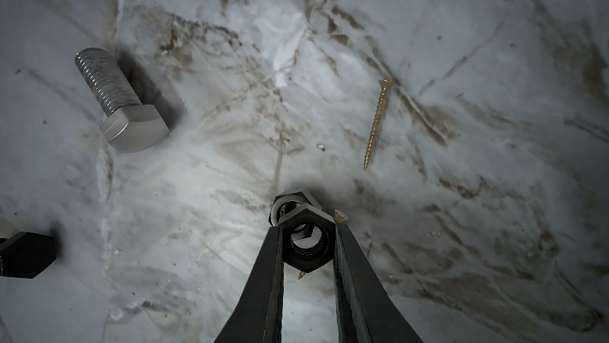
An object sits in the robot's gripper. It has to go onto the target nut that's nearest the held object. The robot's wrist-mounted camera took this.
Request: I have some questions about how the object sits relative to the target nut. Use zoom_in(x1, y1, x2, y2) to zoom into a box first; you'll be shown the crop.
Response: zoom_in(200, 120, 360, 280)
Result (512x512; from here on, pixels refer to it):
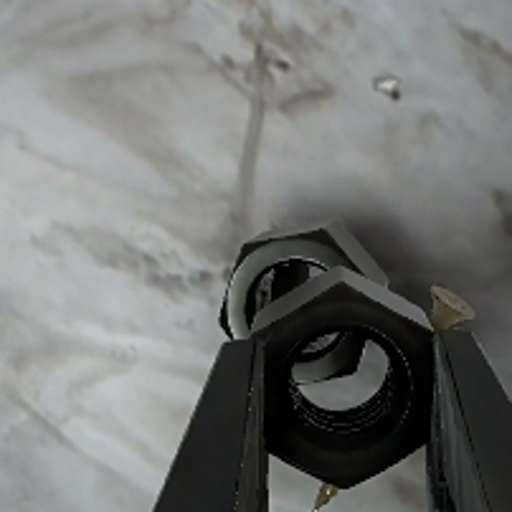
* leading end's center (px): [339, 357]
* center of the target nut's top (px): [296, 311]
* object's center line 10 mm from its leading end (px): [342, 384]
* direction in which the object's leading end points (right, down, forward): [-0.02, -0.08, 1.00]
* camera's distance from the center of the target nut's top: 11.7 cm
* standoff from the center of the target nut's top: 9.8 mm
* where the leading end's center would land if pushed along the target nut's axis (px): [350, 336]

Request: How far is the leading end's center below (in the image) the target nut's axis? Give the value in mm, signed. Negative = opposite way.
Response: +3.1

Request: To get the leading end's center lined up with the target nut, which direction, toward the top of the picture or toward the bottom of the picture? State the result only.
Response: up

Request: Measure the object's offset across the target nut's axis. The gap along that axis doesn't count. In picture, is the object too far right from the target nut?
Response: Yes

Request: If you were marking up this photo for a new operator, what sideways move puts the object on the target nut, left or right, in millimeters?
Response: Left, 7.4 mm

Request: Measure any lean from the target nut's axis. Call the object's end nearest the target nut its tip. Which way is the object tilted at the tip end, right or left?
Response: Left
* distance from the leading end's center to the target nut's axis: 8.0 mm
